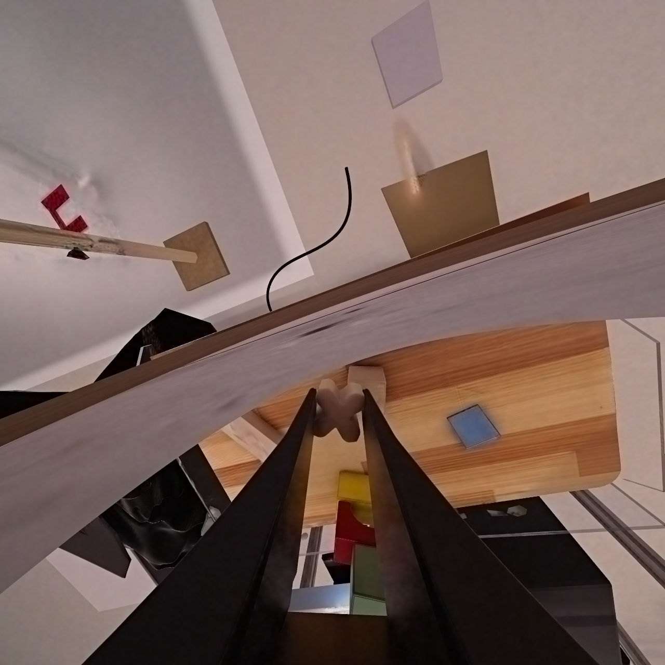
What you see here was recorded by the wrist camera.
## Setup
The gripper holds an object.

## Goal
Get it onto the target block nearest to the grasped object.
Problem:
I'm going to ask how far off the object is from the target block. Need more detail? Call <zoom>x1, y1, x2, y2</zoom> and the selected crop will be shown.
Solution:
<zoom>230, 300, 390, 460</zoom>
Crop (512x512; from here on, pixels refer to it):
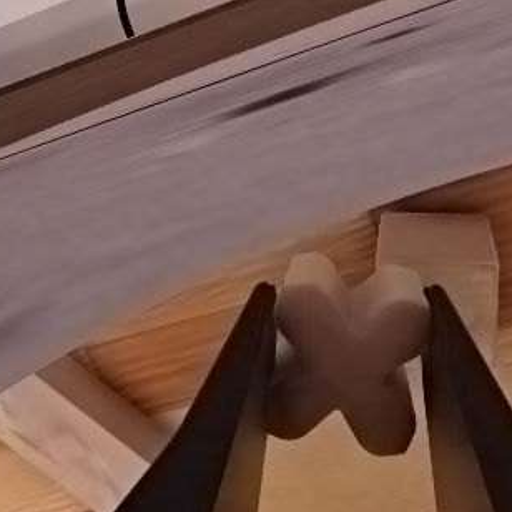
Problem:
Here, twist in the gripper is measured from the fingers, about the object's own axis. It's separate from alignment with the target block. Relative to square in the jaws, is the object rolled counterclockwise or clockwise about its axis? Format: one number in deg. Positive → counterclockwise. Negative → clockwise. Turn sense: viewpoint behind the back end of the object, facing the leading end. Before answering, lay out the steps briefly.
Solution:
Across its leading end, its midline runs from [280, 311] to [411, 333]
Square in the fingers, that would run from [279, 320] to [412, 324]
So it's rolled about 8° clockwise
Answer: -8
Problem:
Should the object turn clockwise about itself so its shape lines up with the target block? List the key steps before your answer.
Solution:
Across its leading end, its midline runs from [280, 311] to [411, 333]
Matched to the target block, that would run from [279, 322] to [412, 322]
So it's rolled about 9° clockwise
Answer: no
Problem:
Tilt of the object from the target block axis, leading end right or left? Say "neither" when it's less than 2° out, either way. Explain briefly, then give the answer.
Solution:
Leading end at [345, 322]
20 mm back along its center line: [344, 360]
If it were straight, that would be at [334, 390]
The difference has a component of 9.8 px right
At about 6.04 px/mm, that's 9.8 / 6.04 = 1.6 mm
Its back end leans asin(1.6 / 20) = 5° that way, so its leading end points left
Answer: left
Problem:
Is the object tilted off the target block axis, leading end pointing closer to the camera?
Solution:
no
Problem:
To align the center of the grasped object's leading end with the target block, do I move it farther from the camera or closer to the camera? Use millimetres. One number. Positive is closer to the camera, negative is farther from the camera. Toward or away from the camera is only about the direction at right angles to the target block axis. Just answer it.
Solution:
-18.8
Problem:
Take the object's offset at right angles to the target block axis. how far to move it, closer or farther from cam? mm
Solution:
farther, 18.8 mm
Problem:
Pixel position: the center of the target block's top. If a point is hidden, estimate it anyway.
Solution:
[436, 317]
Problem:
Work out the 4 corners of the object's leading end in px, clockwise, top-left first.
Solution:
[290, 247], [421, 268], [402, 398], [270, 376]
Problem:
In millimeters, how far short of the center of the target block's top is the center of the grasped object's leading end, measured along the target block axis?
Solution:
35.1 mm
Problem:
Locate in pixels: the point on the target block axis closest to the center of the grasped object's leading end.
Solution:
[442, 414]
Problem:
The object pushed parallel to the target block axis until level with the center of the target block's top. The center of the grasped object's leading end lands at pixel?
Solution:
[360, 242]
